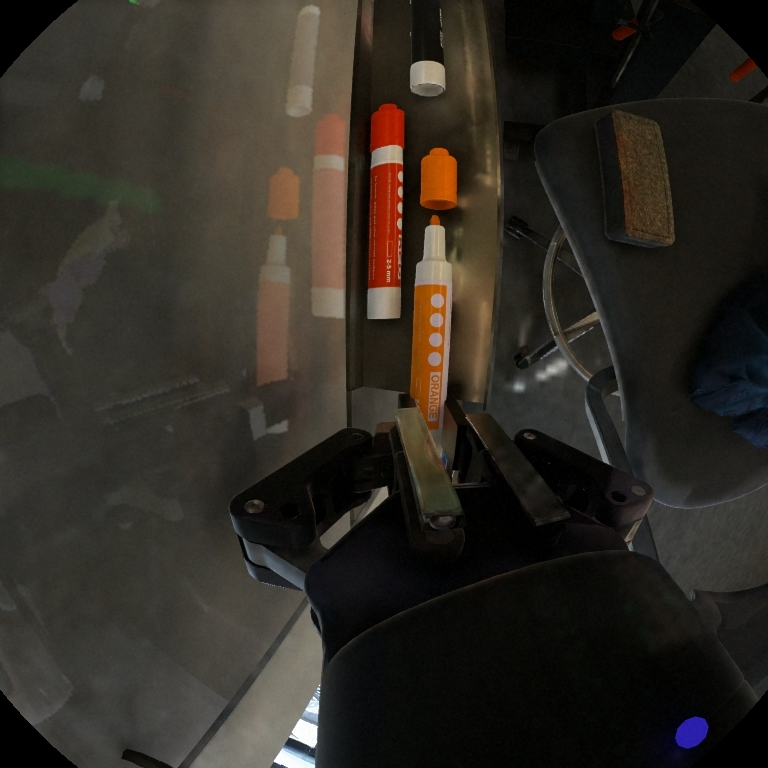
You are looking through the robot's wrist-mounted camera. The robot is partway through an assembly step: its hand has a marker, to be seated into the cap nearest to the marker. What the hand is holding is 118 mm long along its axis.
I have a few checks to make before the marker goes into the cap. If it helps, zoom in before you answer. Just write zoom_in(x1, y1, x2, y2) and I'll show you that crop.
zoom_in(360, 170, 470, 280)
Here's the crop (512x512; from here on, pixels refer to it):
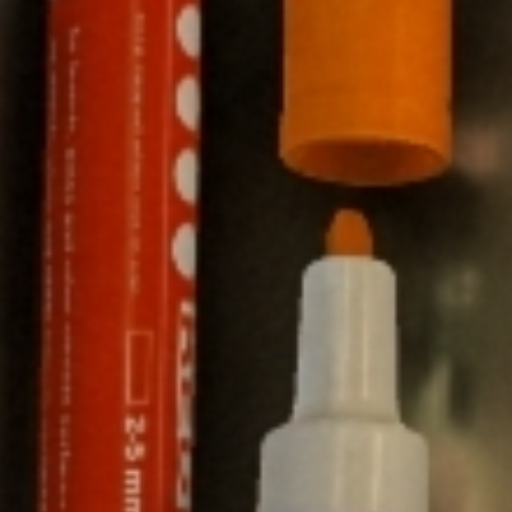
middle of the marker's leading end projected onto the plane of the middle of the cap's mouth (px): [350, 148]
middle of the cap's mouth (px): [365, 161]
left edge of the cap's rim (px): [299, 159]
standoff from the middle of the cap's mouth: 7 mm
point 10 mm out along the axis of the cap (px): [364, 248]
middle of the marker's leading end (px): [350, 213]
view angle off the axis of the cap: 72.1°
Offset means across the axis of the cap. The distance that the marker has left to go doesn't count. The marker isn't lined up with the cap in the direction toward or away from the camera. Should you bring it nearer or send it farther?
Farther
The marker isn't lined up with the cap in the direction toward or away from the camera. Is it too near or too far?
Too near
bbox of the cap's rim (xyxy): [300, 141, 430, 180]
